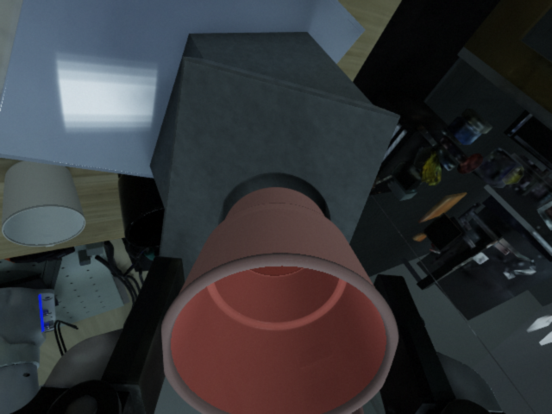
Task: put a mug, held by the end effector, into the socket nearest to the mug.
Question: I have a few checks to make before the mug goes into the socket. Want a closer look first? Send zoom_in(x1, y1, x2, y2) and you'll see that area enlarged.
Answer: zoom_in(110, 100, 390, 380)
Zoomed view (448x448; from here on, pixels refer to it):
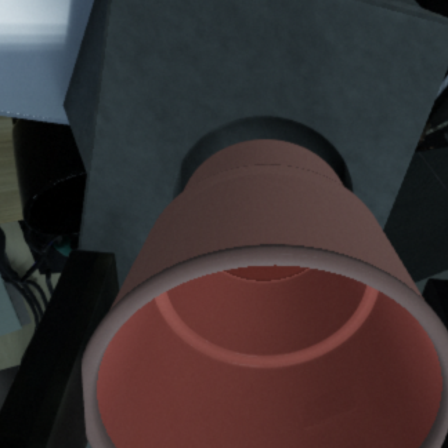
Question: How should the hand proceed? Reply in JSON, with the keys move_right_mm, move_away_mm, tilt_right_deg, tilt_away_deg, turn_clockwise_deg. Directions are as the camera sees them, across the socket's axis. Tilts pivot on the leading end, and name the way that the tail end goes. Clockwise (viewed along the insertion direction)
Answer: {"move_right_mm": -0.3, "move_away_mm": -2.7, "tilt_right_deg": -1, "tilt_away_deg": 0, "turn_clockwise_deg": 0}
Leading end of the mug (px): [264, 215]
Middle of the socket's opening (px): [263, 201]
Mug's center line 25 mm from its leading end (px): [266, 266]
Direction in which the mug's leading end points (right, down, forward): [-0.02, -0.41, 0.91]
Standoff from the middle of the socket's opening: 2.8 mm
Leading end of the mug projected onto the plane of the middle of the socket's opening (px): [264, 210]
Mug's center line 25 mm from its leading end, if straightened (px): [264, 266]
